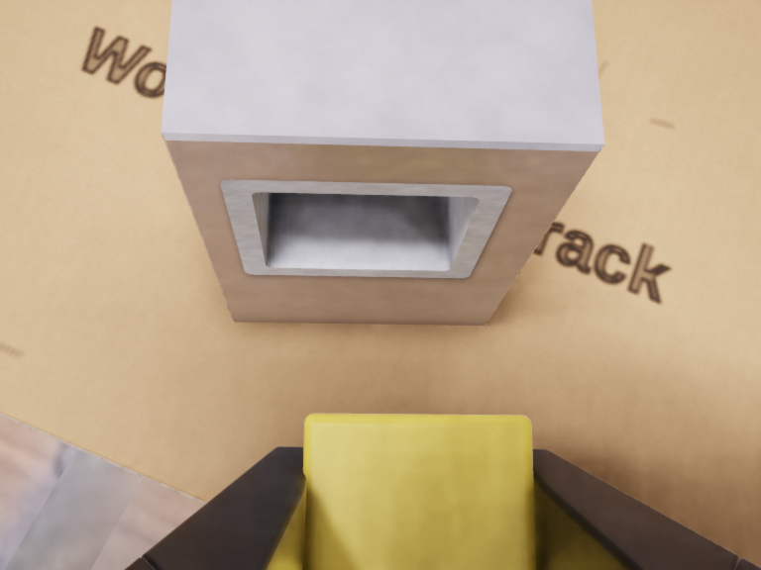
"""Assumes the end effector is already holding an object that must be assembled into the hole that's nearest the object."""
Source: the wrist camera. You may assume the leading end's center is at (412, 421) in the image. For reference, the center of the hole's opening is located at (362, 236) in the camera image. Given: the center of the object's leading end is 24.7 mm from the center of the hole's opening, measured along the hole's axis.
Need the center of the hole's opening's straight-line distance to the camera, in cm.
11.5 cm
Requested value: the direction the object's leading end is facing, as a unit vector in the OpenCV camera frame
[0.01, -0.98, 0.22]
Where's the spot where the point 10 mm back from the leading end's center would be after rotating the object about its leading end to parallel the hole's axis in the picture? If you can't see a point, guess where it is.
(413, 503)
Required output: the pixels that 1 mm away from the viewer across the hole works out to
2.7
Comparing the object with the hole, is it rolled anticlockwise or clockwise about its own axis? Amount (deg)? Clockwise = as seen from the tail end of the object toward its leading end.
2.0° anticlockwise
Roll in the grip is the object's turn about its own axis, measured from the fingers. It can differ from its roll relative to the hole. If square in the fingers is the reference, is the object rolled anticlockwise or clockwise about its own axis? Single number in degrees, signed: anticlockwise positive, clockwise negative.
2.1
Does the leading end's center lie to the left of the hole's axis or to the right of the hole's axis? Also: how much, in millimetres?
6.3 mm right
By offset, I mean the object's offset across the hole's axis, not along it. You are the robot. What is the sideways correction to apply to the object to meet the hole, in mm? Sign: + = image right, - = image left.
-6.3 mm
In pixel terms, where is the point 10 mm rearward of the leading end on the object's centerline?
(412, 503)
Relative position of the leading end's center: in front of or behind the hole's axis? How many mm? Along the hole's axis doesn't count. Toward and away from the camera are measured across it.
0.2 mm behind
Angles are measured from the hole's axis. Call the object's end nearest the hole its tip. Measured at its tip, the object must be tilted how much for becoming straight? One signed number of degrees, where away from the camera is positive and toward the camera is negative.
+5.2°
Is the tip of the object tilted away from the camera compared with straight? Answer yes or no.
no
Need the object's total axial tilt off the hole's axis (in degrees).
5.2
